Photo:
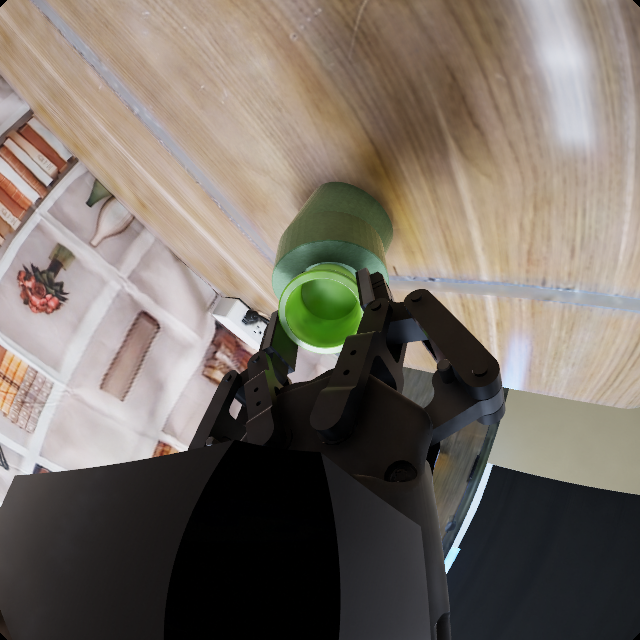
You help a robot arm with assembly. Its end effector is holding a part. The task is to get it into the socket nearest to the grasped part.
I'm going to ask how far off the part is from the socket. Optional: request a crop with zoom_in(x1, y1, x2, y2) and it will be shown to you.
zoom_in(260, 230, 410, 380)
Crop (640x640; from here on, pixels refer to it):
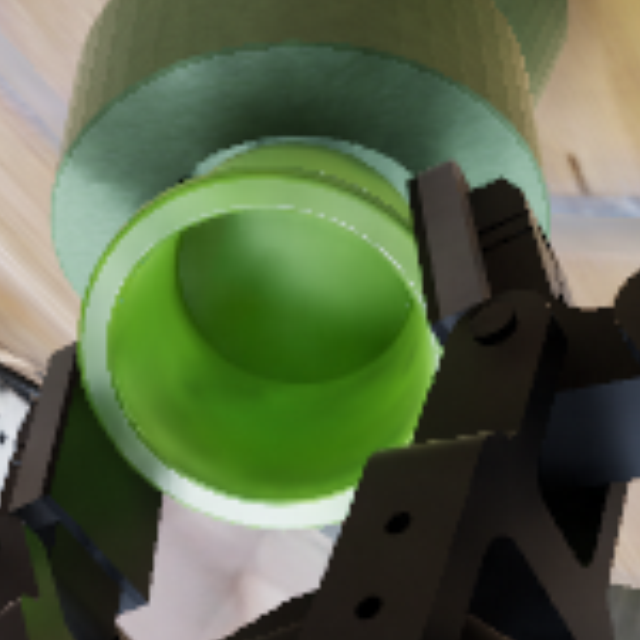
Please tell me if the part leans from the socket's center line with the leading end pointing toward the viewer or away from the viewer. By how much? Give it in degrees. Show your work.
If it were straight, the part would be seen about 47° from end-on
It's seen about 22° from end-on
Its rear end leans 47 - 22 = 25° toward the viewer, so its leading end points away from the viewer
Final answer: 25° away
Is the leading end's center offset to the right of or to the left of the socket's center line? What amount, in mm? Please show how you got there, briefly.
Leading end at [297, 266], socket at [299, 242]
Gap along the axis ≈ 12.4 mm
Pushed straight in, it lands at [297, 209]
Its miss has a component of 2.3 px to the left
Scale that way ≈ 6.16 px/mm
Offset = 2.3 / 6.16 = 0.4 mm
Final answer: 0.4 mm left
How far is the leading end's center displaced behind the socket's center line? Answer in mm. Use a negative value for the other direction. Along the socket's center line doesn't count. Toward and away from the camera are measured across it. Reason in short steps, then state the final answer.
Leading end at [297, 266], socket at [299, 242]
Gap along the axis ≈ 12.4 mm
Pushed straight in, it lands at [297, 209]
Its miss has a component of 33.0 px toward the viewer
Scale that way ≈ 4.3 px/mm
Offset = 33.0 / 4.3 = 7.7 mm
Final answer: -7.7
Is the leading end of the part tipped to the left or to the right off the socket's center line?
Right
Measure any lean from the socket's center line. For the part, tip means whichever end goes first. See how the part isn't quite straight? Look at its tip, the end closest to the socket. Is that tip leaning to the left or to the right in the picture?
Right
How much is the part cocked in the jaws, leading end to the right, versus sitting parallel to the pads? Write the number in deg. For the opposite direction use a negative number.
0
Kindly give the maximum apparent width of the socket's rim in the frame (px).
285
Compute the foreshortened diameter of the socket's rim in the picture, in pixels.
197
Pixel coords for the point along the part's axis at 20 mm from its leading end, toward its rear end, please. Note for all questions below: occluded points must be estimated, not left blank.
[282, 318]
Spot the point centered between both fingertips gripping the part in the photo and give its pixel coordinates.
[279, 321]
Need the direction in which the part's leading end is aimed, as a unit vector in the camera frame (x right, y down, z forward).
[0.13, -0.44, 0.89]
